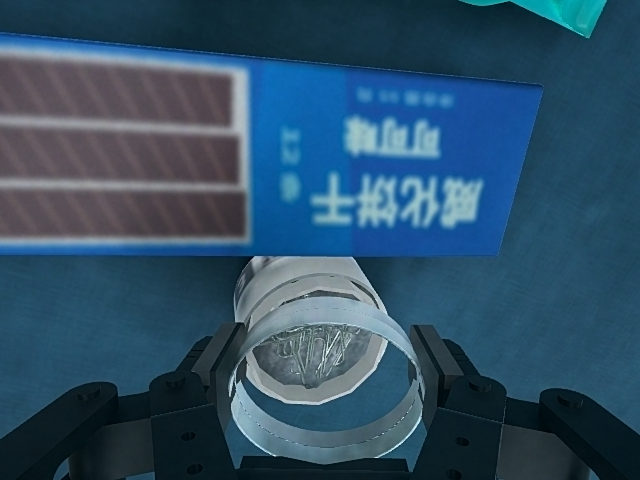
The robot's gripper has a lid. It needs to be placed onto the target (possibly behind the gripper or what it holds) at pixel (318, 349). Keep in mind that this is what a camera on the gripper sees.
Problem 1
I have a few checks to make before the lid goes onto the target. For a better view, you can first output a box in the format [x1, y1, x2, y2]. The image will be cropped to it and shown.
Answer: [190, 210, 460, 480]
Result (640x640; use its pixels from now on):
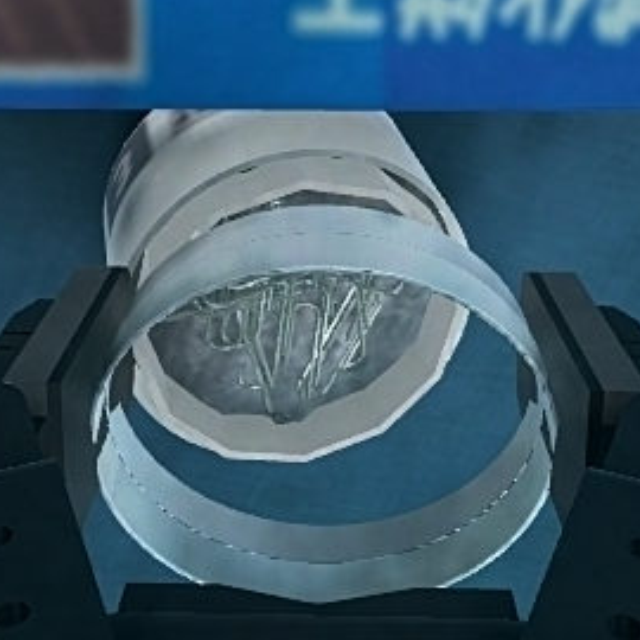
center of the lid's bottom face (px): [323, 379]
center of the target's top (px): [305, 329]
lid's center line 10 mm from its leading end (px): [323, 435]
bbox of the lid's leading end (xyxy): [115, 204, 534, 525]
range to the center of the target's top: 16.2 cm
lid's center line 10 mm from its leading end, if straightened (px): [341, 430]
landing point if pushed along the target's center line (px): [301, 315]

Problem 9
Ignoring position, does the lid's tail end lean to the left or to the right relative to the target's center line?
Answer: left

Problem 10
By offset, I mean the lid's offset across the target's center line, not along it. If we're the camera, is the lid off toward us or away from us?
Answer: toward us

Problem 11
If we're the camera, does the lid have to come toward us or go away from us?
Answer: away from us
